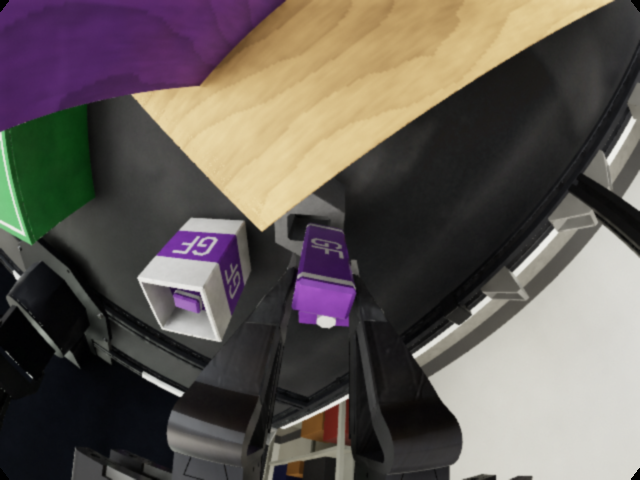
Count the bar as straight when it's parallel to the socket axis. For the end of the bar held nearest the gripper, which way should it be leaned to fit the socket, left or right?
left
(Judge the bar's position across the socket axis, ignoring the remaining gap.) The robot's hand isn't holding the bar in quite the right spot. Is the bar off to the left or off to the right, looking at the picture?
It's off to the right.
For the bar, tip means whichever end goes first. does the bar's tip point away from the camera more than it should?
yes
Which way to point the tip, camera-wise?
Toward the camera.
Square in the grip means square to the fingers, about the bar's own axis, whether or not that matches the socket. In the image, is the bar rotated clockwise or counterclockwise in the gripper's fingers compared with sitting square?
clockwise
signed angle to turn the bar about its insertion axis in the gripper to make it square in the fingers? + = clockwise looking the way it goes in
-7°
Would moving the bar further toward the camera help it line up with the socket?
No
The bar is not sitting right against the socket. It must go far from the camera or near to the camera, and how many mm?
Far from the camera, by 1.7 mm.
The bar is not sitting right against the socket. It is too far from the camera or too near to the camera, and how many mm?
Too near to the camera, by 1.7 mm.
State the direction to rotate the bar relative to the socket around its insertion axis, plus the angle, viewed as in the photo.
counterclockwise, 9°
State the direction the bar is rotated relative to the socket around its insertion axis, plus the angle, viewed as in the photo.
clockwise, 9°
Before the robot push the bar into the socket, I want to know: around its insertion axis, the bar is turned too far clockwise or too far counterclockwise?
Too far clockwise
